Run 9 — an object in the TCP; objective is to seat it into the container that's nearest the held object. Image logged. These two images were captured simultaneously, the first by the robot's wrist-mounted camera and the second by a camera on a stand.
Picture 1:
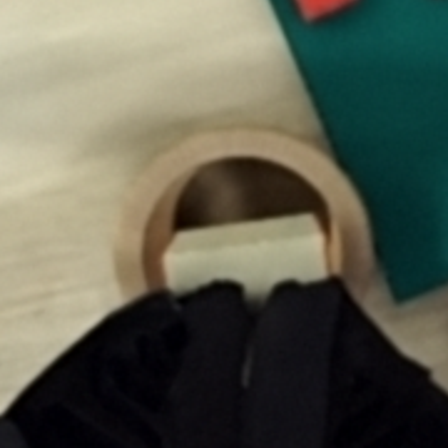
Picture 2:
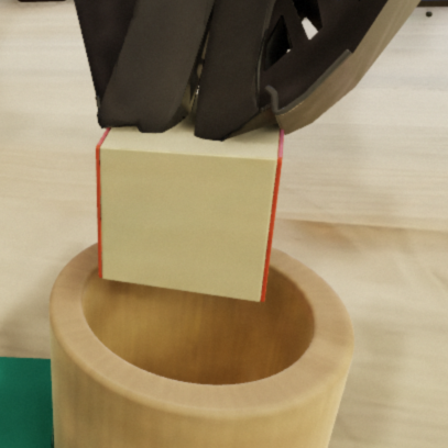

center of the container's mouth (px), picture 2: (192, 302)
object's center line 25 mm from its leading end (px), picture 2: (193, 139)

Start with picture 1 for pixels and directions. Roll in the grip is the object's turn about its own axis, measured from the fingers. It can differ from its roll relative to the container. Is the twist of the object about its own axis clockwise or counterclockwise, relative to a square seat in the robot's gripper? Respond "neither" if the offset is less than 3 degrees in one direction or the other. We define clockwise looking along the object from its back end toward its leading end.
counterclockwise
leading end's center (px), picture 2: (187, 250)
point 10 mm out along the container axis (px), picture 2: (196, 262)

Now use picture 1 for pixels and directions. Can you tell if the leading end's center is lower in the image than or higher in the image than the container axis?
lower

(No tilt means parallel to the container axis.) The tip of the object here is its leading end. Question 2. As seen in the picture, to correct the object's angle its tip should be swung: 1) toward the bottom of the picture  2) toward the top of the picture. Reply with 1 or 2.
1
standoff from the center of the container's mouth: 8.3 mm
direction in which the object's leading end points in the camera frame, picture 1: [0.06, 0.01, 1.00]
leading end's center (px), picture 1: (254, 288)
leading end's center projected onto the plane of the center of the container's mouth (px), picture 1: (255, 281)
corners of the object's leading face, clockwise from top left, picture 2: (128, 208), (270, 223), (264, 303), (98, 278)
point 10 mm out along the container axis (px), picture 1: (239, 263)

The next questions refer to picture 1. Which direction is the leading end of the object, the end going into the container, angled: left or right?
left

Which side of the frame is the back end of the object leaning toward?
Right
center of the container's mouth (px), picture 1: (241, 256)
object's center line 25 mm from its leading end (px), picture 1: (253, 318)
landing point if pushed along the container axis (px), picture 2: (184, 282)

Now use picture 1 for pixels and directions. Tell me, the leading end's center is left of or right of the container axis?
right

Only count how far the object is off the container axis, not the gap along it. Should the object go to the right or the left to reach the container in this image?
The left
